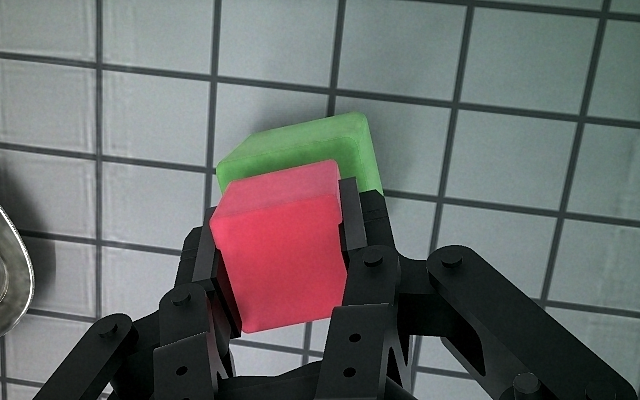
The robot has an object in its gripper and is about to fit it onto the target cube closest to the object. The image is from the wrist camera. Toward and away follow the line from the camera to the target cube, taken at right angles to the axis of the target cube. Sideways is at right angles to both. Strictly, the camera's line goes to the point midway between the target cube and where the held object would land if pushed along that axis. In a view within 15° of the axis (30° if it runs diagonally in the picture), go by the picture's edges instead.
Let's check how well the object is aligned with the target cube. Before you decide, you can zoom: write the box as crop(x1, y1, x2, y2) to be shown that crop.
crop(130, 40, 440, 350)
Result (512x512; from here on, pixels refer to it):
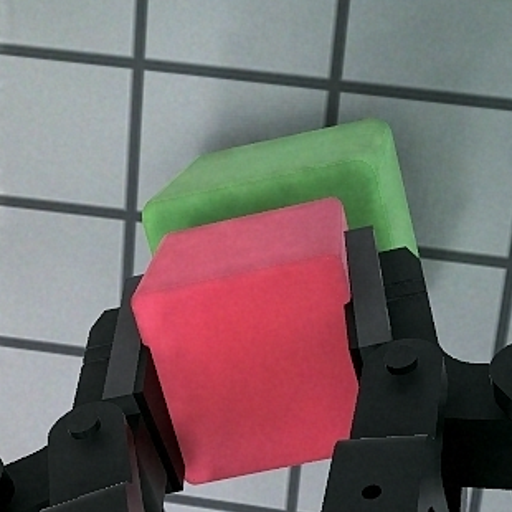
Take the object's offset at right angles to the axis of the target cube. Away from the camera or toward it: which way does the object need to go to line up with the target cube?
away
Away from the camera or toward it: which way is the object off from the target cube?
toward
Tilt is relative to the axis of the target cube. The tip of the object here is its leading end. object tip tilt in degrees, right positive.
-6
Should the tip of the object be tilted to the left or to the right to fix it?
The tip should be tilted to the right.
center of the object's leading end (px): (272, 299)
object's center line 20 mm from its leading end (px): (265, 338)
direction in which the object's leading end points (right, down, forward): [0.03, -0.32, 0.95]
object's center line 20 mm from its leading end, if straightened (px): (254, 335)
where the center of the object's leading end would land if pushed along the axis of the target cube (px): (280, 283)
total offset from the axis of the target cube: 2.6 mm
